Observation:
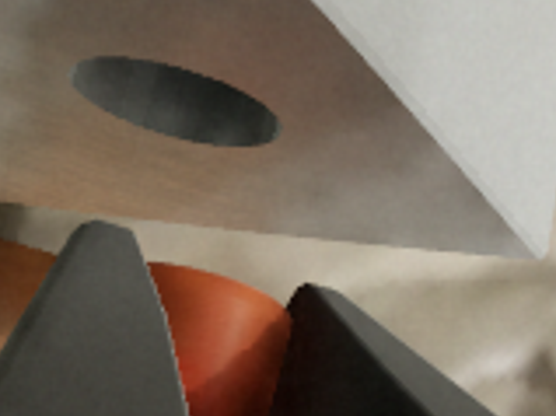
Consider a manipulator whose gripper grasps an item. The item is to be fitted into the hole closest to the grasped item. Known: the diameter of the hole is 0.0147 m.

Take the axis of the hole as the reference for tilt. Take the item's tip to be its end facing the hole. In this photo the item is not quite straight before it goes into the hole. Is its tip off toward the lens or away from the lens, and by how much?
Away from the lens, 4.3°

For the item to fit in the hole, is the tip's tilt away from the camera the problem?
Yes

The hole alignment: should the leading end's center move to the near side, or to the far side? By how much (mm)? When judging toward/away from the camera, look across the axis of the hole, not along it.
1.9 mm to the near side

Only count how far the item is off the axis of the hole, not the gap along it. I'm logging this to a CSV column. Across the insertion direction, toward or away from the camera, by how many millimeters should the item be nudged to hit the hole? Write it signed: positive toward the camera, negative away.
1.9
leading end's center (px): (203, 289)
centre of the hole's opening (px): (174, 105)
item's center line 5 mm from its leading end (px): (183, 361)
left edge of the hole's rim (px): (67, 76)
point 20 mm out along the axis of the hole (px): (91, 396)
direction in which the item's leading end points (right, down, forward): [0.25, -0.87, 0.42]
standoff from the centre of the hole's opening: 11.2 mm
